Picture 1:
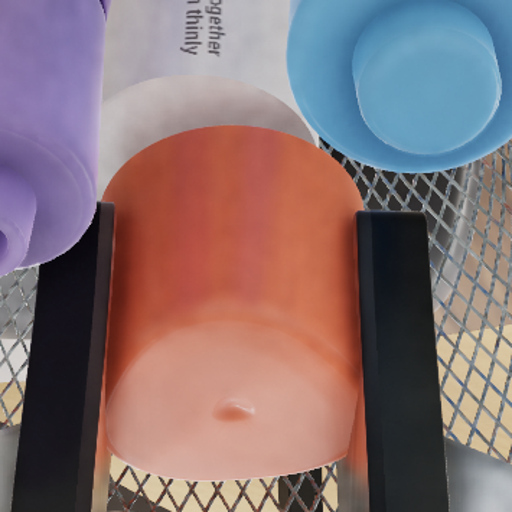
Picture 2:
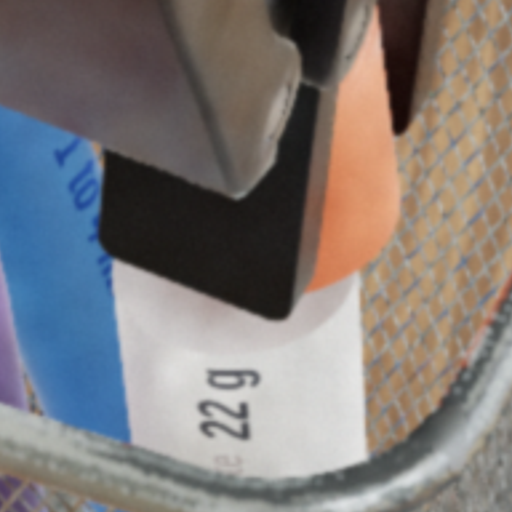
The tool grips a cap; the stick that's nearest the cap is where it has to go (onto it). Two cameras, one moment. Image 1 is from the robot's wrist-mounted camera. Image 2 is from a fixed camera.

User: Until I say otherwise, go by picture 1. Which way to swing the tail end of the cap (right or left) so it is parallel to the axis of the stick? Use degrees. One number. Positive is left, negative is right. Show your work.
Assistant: Leading end at [231, 222]
20 mm back along its center line: [232, 372]
If it were straight, that would be at [227, 377]
The difference has a component of 5.0 px right
At about 10.5 px/mm, that's 5.0 / 10.5 = 0.5 mm
Its tail end leans asin(0.5 / 20) = 1° that way, so its leading end points left
Answer: 1
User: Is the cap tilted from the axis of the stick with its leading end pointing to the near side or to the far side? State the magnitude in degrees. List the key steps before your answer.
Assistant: If it were straight, the cap would be seen about 48° from end-on
It's seen about 46° from end-on
Its tail end leans 48 - 46 = 2° to the near side, so its leading end points to the far side
Answer: 2 degrees to the far side
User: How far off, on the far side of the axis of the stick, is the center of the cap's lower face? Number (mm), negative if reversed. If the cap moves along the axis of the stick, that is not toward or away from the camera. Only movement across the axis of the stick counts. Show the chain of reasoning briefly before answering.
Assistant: Picture 1: leading end at [231, 222], stick at [196, 166]
Picture 2: leading end at [268, 209], stick at [234, 264]
Let g be the gap along the axis, d the offset away from picture 1's camera, and s the offset to the right in picture 1
s ≈ 3.9 mm
In picture 1 it looks 5.7 mm out along the axis: 0.72 g + 0.7 d - 0.01 s = 5.7
In picture 2 it looks 5.5 mm out along the axis: 0.7 g - 0.33 d + 0.63 s = 5.5
Solving: g = 5.5 mm, d = 2.5 mm
Answer: 2.5
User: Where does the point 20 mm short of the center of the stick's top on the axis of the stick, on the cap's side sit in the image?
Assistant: [188, 313]
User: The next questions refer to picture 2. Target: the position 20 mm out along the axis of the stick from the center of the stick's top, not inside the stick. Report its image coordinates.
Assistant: [223, 127]
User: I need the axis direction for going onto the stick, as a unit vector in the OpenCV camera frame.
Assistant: [0.05, 0.70, 0.71]
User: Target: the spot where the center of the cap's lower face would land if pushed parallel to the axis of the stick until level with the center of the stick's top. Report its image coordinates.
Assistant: [271, 245]
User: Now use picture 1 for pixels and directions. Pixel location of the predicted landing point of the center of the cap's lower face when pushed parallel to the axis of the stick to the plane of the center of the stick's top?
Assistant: [232, 184]
